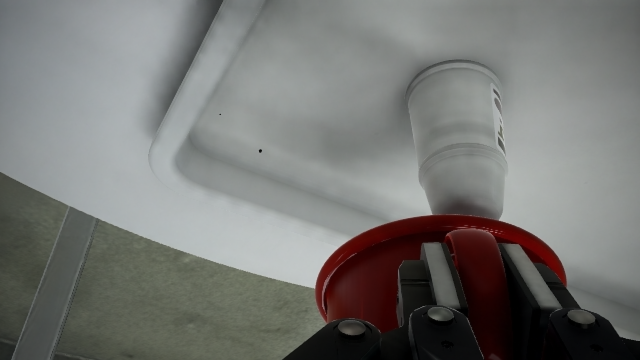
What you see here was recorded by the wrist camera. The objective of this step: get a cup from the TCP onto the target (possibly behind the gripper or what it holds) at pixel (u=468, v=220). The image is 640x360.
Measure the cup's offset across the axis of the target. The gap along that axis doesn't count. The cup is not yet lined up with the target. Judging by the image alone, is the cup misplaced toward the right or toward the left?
Toward the left
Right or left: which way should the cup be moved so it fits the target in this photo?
right
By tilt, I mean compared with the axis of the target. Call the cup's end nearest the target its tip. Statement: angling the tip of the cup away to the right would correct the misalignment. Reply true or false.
true
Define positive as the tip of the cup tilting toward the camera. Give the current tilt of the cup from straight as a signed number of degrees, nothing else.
-7
